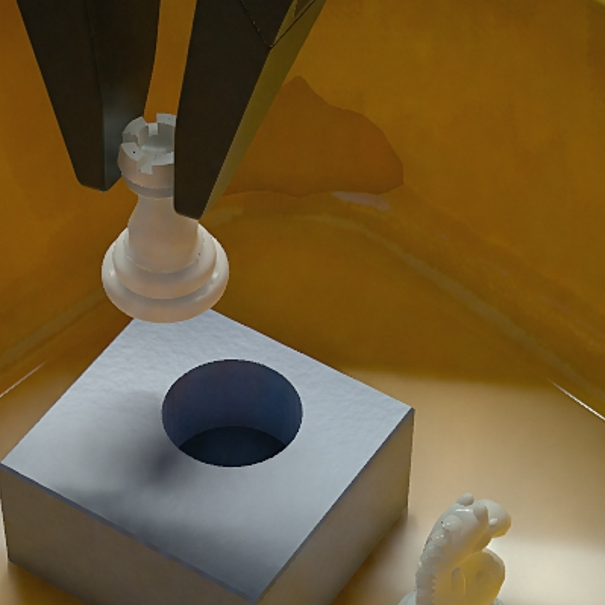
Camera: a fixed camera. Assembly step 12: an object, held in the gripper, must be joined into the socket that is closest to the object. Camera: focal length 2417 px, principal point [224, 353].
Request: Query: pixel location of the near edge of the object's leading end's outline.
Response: [166, 327]
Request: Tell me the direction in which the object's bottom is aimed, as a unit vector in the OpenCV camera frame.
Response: [0.02, 0.66, 0.75]
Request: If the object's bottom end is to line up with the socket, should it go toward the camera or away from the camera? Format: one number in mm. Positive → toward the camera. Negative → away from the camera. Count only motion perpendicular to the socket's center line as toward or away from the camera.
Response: 9.7
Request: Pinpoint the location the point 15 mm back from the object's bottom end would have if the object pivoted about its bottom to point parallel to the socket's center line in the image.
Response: [162, 207]
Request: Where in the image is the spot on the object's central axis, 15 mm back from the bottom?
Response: [161, 207]
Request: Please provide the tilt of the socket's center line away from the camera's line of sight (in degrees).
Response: 40.2
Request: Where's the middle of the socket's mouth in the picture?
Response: [232, 412]
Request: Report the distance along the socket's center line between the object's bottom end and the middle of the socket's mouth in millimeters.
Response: 18.8 mm
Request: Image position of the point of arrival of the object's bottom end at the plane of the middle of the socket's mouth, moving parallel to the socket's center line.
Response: [169, 364]
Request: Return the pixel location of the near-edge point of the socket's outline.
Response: [234, 467]
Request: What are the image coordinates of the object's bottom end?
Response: [165, 280]
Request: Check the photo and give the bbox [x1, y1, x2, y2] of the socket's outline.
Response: [161, 359, 302, 467]
